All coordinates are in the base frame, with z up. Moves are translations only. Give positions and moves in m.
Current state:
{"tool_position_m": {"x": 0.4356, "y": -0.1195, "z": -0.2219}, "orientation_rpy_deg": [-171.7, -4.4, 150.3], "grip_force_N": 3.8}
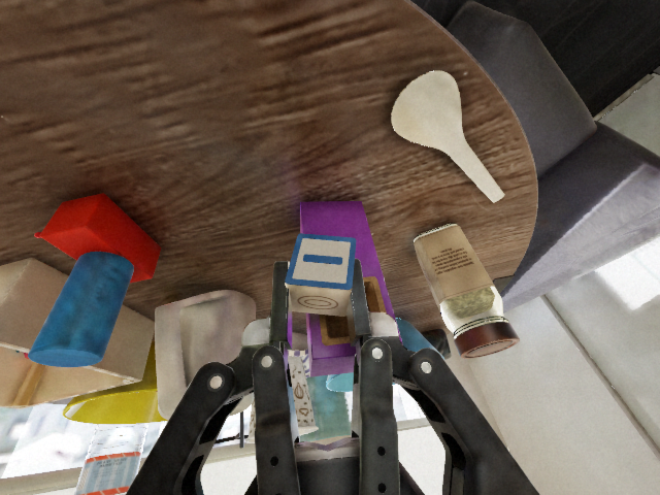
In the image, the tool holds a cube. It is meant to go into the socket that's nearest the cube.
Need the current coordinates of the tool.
{"x": 0.4356, "y": -0.1195, "z": -0.2219}
